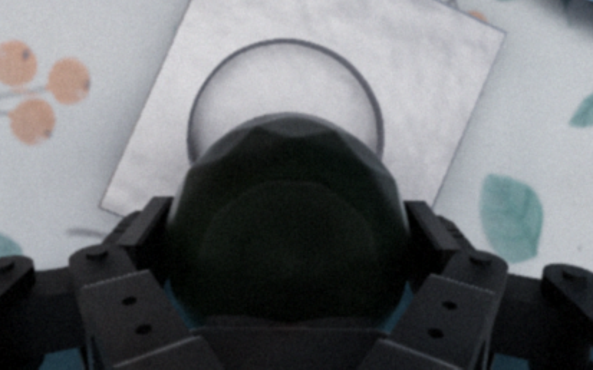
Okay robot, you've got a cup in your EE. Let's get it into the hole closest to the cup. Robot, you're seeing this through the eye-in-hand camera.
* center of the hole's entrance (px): (287, 138)
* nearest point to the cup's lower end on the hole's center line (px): (288, 138)
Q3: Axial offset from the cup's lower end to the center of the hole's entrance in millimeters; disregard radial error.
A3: Can't tell exactly from nearly end-on: probably 0 to 9 mm. A side view would settle it.
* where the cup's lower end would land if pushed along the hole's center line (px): (287, 209)
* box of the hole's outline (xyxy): [186, 38, 384, 237]
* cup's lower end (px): (288, 212)
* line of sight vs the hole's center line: 4°
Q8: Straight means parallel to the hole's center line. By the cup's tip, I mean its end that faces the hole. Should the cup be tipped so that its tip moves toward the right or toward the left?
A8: Its tip should move toward the left.
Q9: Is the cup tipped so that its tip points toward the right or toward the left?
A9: Its tip points toward the right.
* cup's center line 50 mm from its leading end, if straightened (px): (302, 242)
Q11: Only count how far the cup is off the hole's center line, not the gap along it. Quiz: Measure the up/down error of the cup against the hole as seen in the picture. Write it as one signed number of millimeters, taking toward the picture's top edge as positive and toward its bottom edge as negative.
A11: -29.0 mm
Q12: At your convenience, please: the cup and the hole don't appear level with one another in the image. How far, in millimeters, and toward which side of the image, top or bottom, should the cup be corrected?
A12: Toward the top, 29.0 mm
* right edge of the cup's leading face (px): (388, 212)
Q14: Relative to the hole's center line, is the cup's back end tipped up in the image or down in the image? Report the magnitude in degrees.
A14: down, 2°
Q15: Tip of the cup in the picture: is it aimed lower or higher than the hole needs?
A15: higher
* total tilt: 5°
